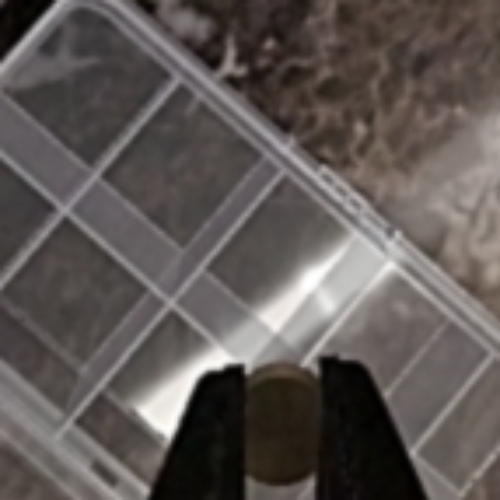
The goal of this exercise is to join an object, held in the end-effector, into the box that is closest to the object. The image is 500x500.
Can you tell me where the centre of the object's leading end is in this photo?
(280, 406)

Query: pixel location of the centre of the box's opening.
(280, 282)

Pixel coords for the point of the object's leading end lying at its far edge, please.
(280, 458)

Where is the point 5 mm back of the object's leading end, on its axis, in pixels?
(280, 435)

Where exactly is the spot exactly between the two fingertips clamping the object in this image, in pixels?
(280, 412)

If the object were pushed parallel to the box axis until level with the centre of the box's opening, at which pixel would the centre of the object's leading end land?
(278, 226)

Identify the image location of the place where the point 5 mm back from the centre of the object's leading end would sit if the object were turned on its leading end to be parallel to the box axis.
(280, 436)

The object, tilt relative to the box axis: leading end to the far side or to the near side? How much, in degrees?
0°

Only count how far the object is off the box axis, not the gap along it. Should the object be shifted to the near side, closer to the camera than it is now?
No
